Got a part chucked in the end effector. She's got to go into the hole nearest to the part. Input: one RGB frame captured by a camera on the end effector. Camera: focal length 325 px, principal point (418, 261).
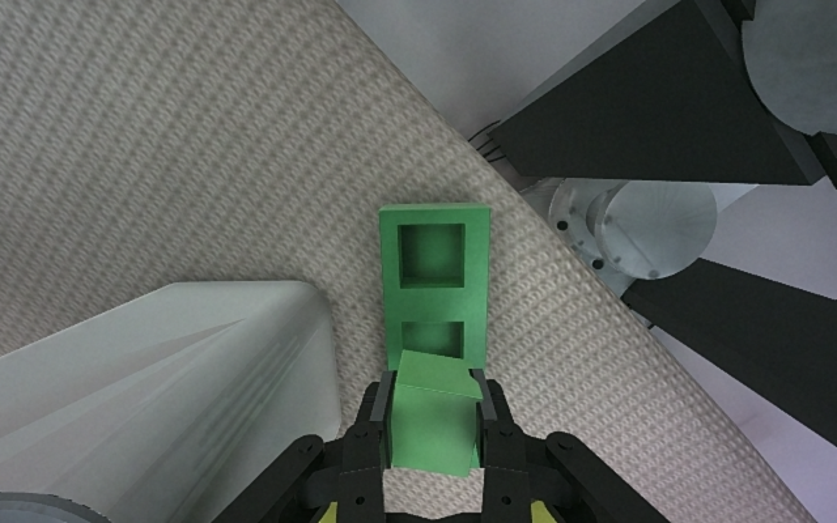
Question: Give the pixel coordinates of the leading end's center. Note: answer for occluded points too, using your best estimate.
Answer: (432, 387)

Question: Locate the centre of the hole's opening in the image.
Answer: (433, 349)

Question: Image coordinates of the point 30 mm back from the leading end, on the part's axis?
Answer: (432, 423)

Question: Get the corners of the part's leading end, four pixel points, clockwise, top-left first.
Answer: (403, 348), (472, 360), (460, 425), (392, 413)

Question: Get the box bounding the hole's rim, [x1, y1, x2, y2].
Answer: [401, 321, 464, 376]

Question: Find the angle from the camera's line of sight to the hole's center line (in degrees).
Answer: 30°

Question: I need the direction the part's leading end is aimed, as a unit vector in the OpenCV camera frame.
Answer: [0.04, -0.12, 0.99]

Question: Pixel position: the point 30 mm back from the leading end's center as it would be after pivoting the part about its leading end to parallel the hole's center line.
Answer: (432, 431)

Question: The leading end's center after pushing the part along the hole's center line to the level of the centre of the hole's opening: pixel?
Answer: (431, 352)

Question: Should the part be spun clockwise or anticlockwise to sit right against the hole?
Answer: anticlockwise

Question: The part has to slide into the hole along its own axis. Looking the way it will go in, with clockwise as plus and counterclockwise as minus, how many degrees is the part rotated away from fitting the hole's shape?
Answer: +10°

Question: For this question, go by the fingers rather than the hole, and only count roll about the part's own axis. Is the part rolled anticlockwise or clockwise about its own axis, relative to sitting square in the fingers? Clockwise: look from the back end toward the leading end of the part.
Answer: clockwise

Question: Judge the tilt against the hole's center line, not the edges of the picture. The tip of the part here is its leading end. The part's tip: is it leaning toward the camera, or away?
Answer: away

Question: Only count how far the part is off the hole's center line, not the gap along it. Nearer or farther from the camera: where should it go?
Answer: nearer

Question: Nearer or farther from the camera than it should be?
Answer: farther

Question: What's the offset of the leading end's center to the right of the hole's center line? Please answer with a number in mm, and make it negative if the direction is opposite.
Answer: -1
